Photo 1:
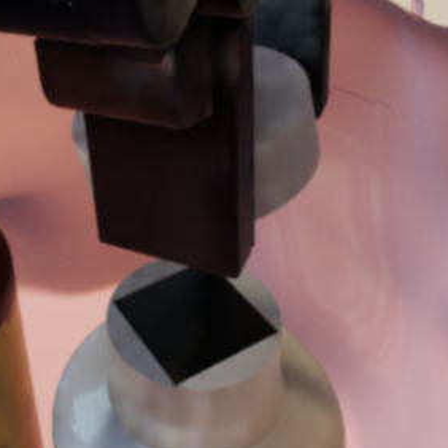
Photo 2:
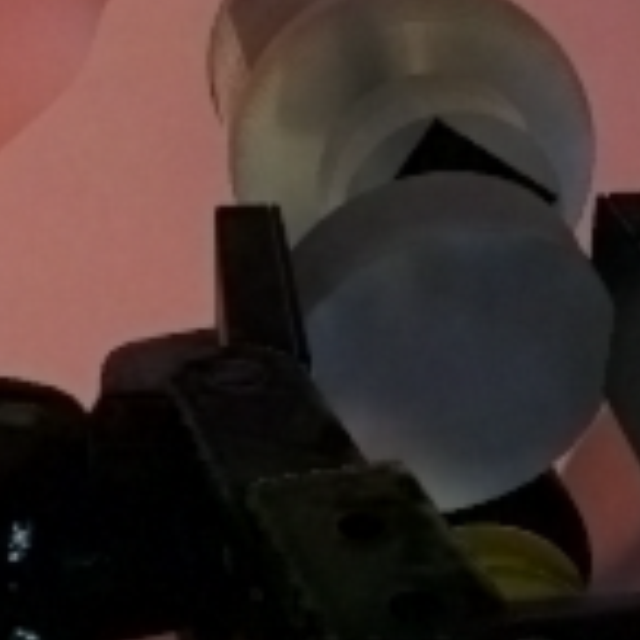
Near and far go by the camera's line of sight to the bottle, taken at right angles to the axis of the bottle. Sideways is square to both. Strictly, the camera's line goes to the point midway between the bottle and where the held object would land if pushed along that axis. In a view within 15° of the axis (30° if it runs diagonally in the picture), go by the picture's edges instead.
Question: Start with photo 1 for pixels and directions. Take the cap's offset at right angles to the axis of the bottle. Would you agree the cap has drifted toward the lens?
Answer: No

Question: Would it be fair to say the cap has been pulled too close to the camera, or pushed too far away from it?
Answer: pushed

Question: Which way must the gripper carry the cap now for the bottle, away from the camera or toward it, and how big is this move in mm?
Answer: Toward the camera, 8.8 mm.

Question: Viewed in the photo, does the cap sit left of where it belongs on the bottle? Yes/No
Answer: No

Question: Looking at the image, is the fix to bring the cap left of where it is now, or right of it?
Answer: The fix is to bring it left.

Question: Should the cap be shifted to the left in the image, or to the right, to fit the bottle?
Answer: It should be shifted to the left.

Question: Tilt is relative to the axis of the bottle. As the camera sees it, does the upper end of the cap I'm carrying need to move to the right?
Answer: Yes
